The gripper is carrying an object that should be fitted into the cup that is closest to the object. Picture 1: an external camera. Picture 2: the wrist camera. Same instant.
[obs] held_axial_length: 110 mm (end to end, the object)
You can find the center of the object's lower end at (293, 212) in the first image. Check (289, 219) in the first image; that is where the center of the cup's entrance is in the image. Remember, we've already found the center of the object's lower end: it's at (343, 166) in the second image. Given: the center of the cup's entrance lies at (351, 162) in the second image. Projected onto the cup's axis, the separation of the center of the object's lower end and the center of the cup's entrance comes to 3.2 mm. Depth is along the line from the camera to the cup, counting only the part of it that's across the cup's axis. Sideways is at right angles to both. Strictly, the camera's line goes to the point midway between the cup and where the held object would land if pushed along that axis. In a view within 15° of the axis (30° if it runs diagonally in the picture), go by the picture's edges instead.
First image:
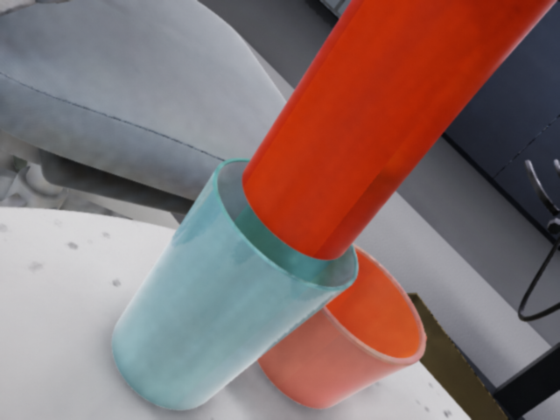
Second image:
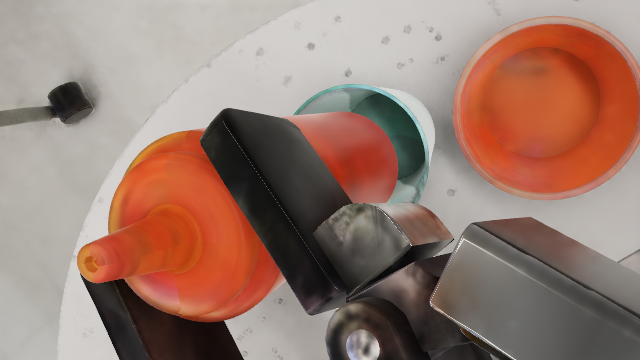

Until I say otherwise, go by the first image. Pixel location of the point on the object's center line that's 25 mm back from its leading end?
(354, 142)
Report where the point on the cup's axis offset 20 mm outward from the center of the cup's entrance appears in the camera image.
(336, 166)
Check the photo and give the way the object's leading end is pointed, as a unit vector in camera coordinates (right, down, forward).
[-0.58, 0.67, 0.46]
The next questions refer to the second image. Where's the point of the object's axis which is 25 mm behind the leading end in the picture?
(320, 183)
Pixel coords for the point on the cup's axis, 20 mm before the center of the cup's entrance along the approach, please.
(334, 173)
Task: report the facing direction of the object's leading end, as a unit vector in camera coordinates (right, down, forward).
[0.29, -0.19, 0.94]
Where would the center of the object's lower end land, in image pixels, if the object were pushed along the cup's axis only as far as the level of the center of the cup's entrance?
(346, 165)
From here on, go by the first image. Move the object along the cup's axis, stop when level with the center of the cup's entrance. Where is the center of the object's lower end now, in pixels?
(286, 220)
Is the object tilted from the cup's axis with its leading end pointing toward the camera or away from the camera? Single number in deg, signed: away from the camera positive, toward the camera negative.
1
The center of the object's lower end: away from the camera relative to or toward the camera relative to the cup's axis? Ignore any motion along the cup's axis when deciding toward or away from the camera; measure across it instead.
toward
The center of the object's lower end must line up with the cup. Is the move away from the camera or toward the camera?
away
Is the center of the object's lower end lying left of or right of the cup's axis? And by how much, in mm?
0.7 mm left
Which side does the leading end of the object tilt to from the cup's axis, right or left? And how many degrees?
0°
